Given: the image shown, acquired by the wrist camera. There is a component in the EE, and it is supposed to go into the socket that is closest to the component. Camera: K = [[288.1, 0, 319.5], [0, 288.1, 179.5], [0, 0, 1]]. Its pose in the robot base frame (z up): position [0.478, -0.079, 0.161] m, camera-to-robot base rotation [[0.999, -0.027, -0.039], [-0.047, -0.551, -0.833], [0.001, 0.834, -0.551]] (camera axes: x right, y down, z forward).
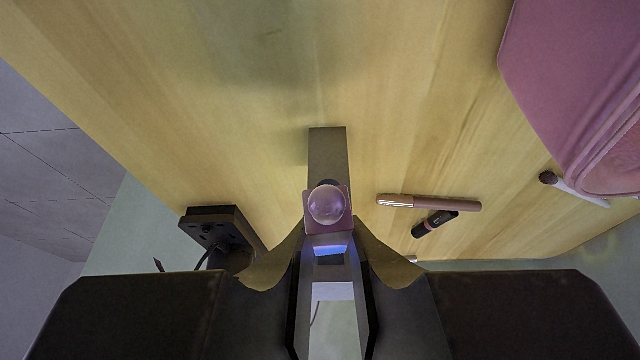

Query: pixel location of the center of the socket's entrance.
[330, 250]
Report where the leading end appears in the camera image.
[328, 239]
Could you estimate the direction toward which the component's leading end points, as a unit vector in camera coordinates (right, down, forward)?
[0.04, 0.36, 0.93]
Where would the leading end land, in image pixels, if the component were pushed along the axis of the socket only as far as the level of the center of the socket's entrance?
[329, 246]
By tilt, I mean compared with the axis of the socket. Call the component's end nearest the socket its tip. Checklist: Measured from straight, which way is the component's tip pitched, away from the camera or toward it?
The tip is pitched 12.1° away from the camera.
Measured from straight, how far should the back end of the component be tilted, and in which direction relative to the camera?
12.1°, away from the camera
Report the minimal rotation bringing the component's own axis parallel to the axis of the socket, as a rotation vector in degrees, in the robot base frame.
[-12, 0, 1]
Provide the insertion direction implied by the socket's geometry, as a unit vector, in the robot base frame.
[0.00, -1.00, 0.00]
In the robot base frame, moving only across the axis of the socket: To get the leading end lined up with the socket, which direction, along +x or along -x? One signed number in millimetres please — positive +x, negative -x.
0.8
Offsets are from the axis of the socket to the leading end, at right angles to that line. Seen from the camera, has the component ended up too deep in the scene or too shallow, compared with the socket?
Too deep
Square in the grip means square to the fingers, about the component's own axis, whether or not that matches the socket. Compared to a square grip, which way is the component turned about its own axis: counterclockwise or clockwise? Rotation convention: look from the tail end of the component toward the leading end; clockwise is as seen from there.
Counterclockwise
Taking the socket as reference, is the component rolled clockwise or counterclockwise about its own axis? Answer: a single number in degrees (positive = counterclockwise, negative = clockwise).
6.1
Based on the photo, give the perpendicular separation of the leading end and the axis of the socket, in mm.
2.6 mm
